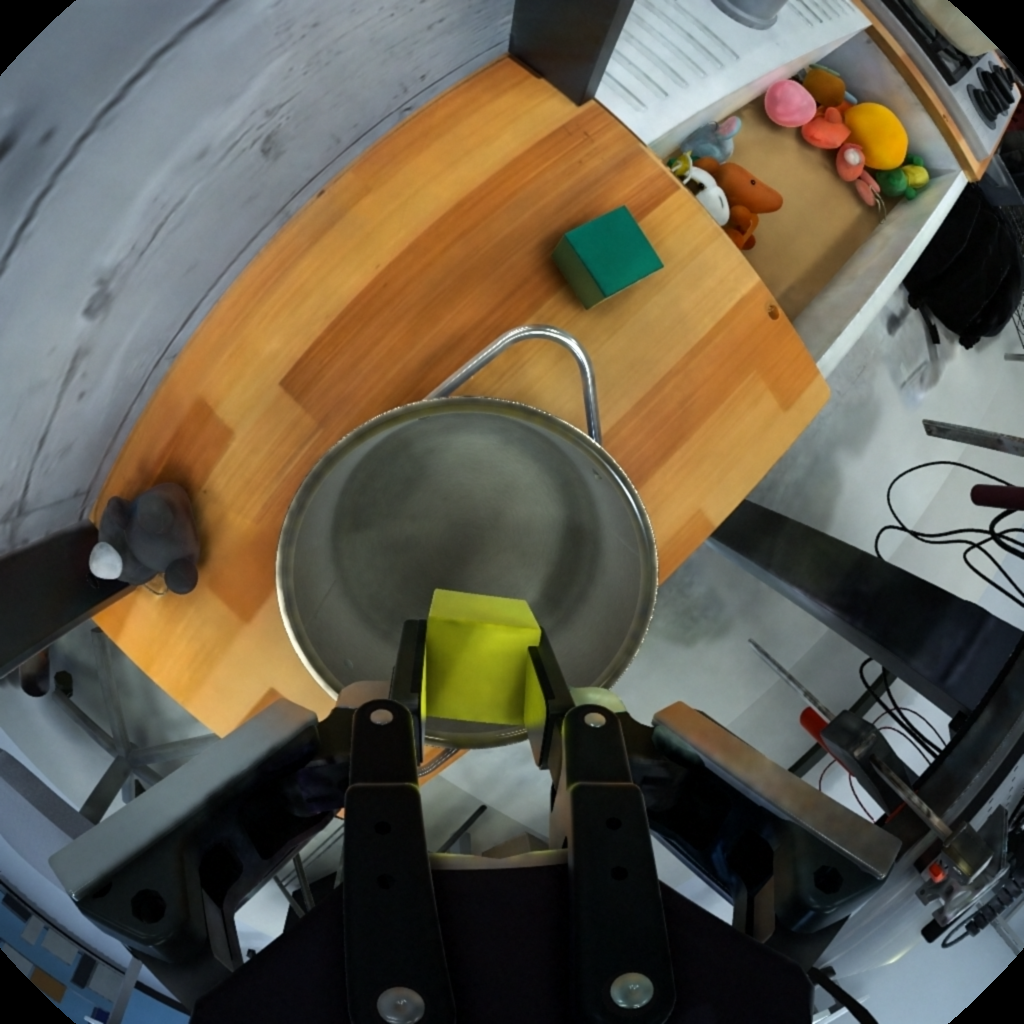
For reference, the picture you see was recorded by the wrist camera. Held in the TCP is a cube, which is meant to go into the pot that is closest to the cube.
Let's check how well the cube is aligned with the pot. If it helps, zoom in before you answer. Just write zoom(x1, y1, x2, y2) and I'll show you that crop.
zoom(140, 320, 770, 950)
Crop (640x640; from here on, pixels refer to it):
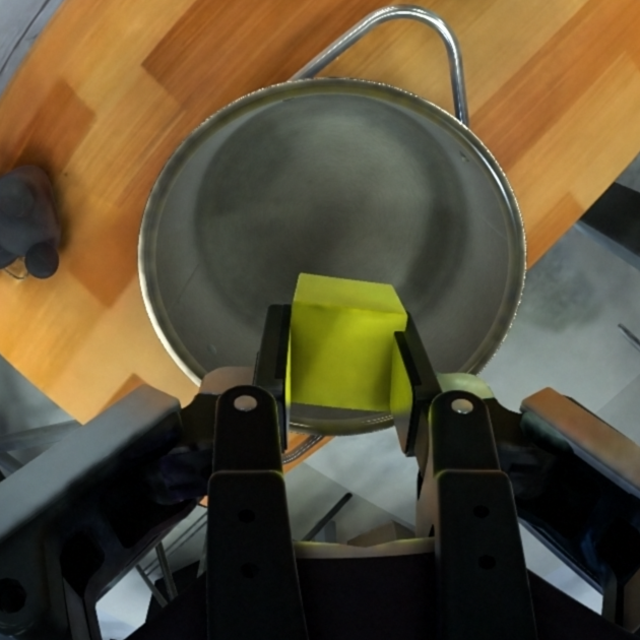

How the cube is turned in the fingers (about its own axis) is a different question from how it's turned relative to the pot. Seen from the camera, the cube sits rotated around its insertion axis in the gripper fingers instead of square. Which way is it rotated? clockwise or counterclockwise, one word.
clockwise

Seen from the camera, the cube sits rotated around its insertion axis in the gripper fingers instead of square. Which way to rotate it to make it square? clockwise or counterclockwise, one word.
counterclockwise

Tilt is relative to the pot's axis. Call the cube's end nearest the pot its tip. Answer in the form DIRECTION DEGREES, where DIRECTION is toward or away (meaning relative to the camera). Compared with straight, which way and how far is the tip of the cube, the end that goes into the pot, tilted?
away 10.0

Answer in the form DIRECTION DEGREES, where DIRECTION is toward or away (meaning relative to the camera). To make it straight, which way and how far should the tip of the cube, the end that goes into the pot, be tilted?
toward 10.0

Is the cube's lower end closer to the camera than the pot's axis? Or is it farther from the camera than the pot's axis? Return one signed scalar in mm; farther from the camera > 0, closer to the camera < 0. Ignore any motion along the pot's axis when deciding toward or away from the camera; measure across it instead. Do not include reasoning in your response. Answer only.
9.8

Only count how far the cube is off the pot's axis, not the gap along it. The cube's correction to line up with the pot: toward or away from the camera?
Toward
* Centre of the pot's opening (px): [333, 287]
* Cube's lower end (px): [339, 322]
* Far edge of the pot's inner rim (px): [341, 432]
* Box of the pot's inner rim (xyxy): [145, 85, 519, 432]
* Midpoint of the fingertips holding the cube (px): [338, 338]
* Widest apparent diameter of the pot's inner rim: 376 px
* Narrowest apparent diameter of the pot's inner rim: 344 px
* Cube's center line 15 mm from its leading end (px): [341, 340]
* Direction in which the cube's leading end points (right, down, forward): [-0.11, -0.08, 0.99]
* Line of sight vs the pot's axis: 25.7°
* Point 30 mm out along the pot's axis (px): [334, 337]
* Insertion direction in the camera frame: [-0.10, -0.25, 0.96]
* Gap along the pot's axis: 5.4 mm
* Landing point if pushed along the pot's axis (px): [339, 314]
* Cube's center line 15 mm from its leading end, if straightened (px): [341, 348]
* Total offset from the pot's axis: 9.9 mm
